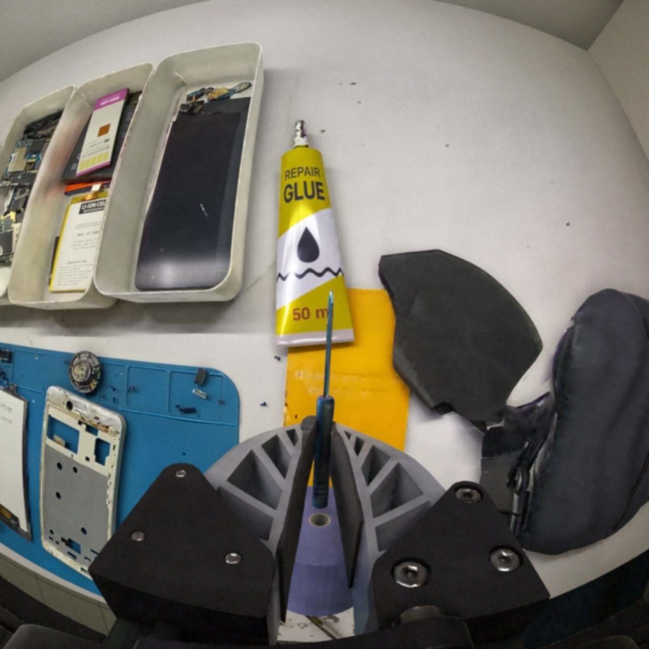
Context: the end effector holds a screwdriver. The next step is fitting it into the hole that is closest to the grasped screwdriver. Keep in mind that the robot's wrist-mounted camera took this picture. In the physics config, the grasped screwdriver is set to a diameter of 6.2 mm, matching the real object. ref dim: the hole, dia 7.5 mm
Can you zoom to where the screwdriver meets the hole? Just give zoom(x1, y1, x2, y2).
zoom(260, 430, 380, 550)
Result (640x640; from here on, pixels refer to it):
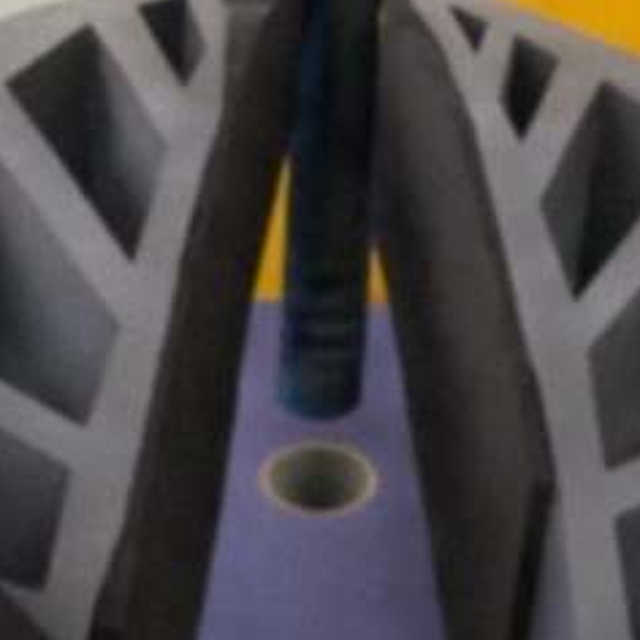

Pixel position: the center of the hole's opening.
(318, 478)

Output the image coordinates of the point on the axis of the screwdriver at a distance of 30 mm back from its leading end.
(339, 38)

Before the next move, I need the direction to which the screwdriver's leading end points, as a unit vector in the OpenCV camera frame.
[-0.05, 0.99, 0.09]

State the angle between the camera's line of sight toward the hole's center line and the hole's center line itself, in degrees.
48°

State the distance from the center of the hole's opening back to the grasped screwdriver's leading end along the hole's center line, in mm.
7.5 mm

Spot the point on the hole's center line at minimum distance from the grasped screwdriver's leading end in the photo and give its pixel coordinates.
(323, 403)

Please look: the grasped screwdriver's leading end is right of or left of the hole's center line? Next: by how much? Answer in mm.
Left, 0.3 mm

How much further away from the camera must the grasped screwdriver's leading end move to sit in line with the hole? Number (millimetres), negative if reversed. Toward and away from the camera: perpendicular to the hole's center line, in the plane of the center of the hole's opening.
-0.3

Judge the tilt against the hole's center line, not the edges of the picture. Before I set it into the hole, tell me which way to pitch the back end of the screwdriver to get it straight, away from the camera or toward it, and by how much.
Toward the camera by 3°

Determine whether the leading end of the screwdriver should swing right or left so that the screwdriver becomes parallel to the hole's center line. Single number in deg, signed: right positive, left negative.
0
